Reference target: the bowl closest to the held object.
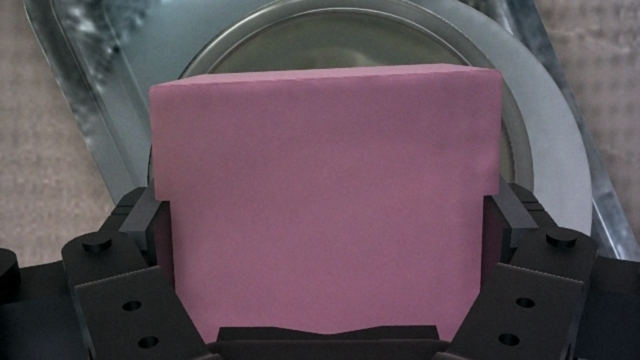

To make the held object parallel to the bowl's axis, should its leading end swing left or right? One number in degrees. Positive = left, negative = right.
+4

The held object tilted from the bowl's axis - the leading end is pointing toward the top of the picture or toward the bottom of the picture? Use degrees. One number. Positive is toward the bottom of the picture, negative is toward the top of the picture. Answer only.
-9

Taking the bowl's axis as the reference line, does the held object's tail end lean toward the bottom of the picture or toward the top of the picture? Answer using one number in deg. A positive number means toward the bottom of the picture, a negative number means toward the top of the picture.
+9

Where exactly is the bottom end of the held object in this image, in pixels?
(323, 190)

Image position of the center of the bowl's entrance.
(344, 184)

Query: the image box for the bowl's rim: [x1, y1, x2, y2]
[165, 5, 517, 359]

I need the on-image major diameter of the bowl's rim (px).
354 px

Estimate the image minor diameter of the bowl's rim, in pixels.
349 px

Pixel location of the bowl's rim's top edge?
(345, 5)

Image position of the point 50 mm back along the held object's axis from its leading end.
(326, 239)

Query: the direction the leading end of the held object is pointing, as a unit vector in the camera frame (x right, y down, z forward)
[0.00, -0.20, 0.98]

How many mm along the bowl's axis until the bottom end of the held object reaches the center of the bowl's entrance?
Hard to tell from nearly end-on: roughly 32 to 55 mm. A side view would settle it.

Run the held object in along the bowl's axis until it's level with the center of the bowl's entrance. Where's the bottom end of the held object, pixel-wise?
(316, 184)
